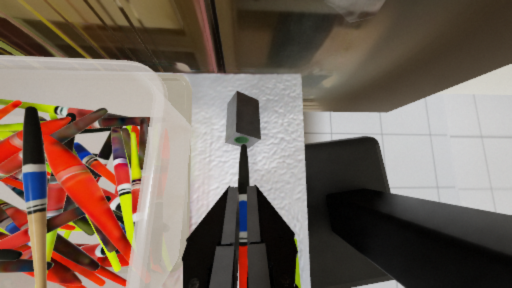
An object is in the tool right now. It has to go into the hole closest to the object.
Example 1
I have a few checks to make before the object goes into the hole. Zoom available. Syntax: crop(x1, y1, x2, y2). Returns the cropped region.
crop(200, 110, 300, 210)
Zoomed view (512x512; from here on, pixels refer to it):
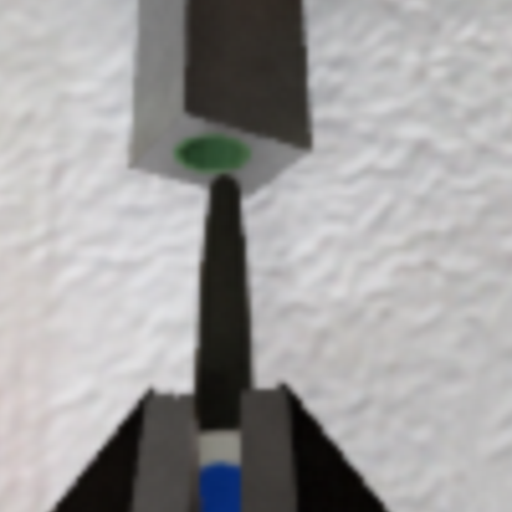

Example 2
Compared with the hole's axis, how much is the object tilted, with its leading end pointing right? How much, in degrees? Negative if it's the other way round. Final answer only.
0

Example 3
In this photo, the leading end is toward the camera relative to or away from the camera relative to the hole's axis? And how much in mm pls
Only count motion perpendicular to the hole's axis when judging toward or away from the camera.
0.8 mm away

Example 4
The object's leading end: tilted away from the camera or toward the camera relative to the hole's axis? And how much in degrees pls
0 degrees

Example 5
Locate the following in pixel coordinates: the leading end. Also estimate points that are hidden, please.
[224, 179]

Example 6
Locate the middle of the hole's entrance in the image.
[212, 154]

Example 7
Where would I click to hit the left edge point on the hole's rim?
[180, 154]

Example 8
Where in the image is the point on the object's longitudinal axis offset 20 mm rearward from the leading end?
[224, 291]

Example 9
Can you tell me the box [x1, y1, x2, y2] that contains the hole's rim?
[180, 138, 243, 169]

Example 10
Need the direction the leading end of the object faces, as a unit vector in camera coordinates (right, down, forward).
[-0.04, -0.88, 0.47]

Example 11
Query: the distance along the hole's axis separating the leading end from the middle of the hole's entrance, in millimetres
4.3

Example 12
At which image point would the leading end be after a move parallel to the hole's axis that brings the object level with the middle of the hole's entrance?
[224, 157]

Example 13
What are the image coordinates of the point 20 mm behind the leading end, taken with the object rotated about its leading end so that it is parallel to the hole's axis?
[224, 291]
